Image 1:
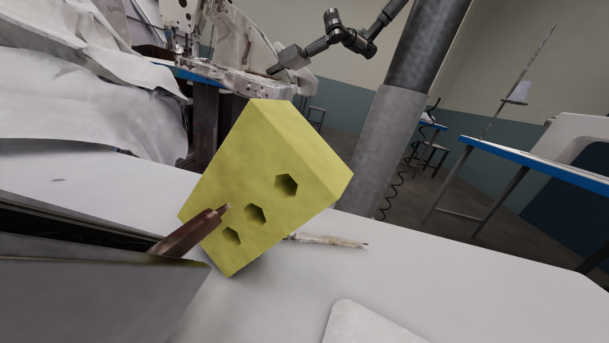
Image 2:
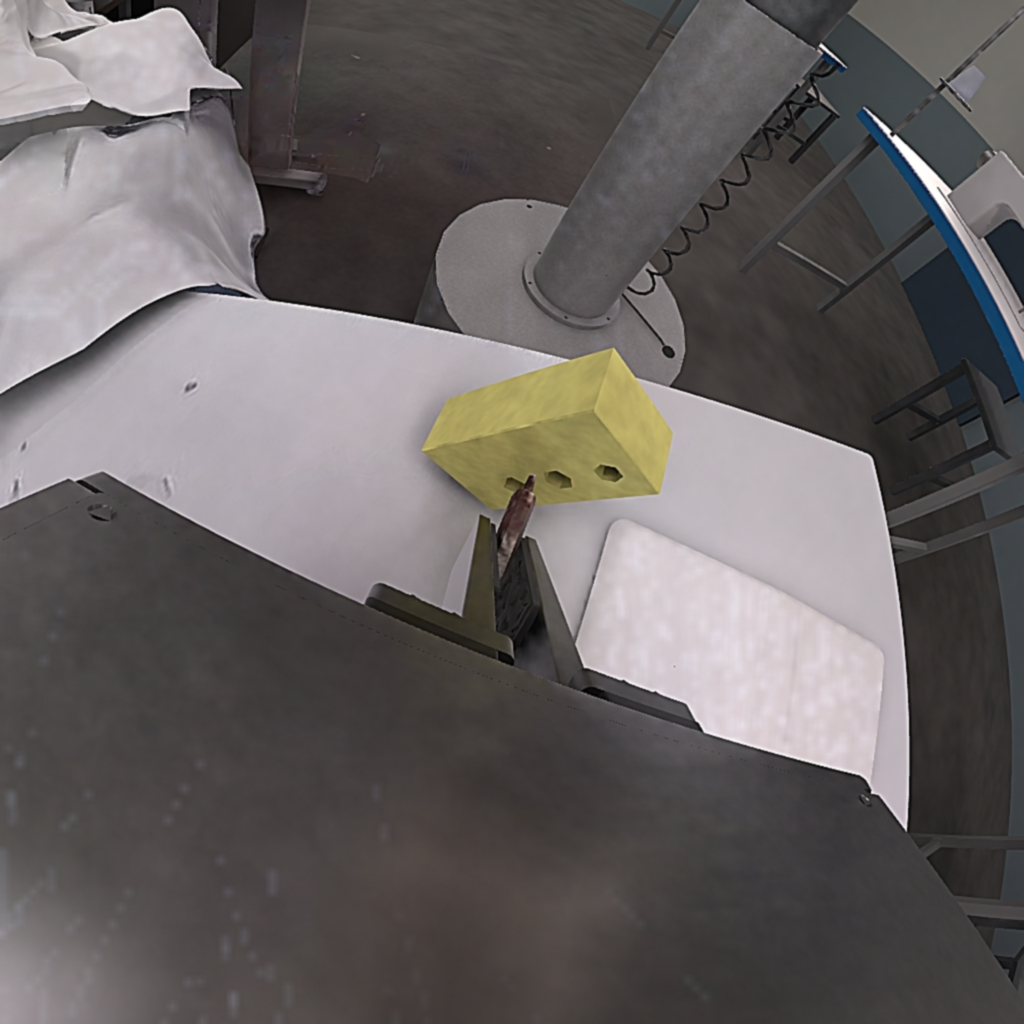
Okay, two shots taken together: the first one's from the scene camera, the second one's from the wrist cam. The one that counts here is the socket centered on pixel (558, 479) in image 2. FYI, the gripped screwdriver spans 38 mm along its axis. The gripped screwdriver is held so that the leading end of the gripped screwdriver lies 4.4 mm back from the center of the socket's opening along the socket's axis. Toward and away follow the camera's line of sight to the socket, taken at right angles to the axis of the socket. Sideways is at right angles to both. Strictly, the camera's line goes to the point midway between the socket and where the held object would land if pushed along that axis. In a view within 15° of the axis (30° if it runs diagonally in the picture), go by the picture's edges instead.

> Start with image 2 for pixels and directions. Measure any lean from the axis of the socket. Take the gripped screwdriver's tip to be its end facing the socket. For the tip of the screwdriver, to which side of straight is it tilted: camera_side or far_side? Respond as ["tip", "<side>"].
["tip", "camera_side"]
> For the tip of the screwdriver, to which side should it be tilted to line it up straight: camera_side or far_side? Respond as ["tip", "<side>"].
["tip", "far_side"]
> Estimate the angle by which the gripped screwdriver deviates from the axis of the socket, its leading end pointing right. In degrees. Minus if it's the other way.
1.4
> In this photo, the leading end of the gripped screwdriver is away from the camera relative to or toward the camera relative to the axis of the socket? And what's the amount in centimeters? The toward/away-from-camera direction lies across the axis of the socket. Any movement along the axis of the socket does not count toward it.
toward, 0.46 cm
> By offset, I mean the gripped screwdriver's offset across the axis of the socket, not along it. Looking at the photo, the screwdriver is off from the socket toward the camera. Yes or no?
Yes
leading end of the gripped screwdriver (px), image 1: (228, 205)
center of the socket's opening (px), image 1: (254, 215)
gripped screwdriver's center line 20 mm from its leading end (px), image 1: (179, 243)
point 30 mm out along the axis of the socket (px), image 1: (181, 272)
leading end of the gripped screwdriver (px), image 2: (533, 475)
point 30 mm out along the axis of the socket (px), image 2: (531, 555)
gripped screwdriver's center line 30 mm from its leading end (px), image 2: (500, 556)
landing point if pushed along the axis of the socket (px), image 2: (537, 465)
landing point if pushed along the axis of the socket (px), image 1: (236, 200)
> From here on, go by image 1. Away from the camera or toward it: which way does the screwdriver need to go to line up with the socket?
toward
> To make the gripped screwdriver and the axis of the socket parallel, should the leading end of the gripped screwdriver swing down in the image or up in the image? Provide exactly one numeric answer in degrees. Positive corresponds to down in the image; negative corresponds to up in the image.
6.1
